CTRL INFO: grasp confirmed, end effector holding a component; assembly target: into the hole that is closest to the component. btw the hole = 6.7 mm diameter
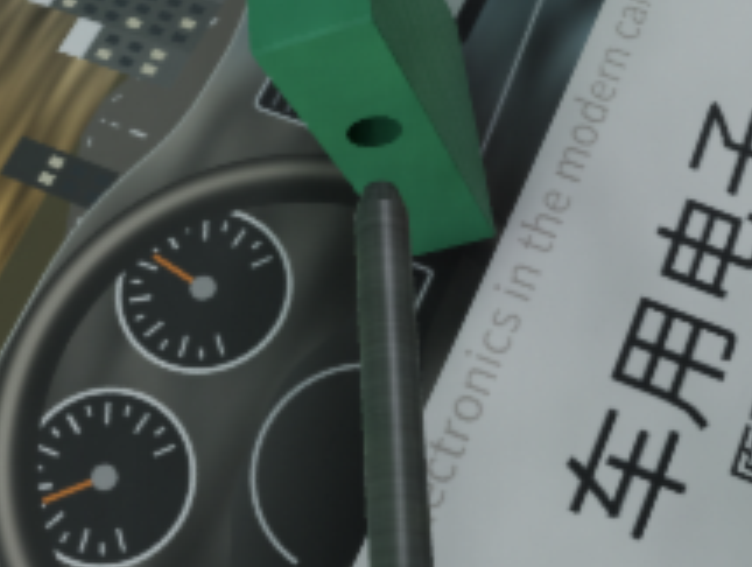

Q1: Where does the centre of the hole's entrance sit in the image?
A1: (374, 132)

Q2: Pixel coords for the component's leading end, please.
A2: (380, 191)

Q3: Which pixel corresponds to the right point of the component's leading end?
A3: (401, 190)

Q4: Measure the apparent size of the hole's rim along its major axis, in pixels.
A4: 57

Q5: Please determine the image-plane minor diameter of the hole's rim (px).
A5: 30

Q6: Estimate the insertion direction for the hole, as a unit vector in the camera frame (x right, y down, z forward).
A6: [-0.11, -0.92, 0.39]

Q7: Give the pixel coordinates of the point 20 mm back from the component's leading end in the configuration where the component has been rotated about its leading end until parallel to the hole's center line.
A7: (401, 356)

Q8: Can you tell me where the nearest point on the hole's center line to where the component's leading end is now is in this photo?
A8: (383, 198)

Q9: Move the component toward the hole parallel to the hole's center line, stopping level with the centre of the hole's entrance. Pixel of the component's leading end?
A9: (371, 124)

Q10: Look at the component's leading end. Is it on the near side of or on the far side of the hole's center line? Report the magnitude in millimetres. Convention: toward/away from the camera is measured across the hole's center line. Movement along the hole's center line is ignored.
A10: 1.7 mm to the near side

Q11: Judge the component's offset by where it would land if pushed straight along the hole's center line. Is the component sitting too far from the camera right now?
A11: No

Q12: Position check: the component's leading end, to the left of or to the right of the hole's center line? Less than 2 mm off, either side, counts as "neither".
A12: neither

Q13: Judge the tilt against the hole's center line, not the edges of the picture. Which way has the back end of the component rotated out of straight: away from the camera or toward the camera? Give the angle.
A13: Toward the camera, 11°

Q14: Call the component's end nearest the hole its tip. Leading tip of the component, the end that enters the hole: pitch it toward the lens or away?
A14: Toward the lens

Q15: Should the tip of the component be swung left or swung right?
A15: It should be swung left.

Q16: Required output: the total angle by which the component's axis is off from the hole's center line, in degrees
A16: 12
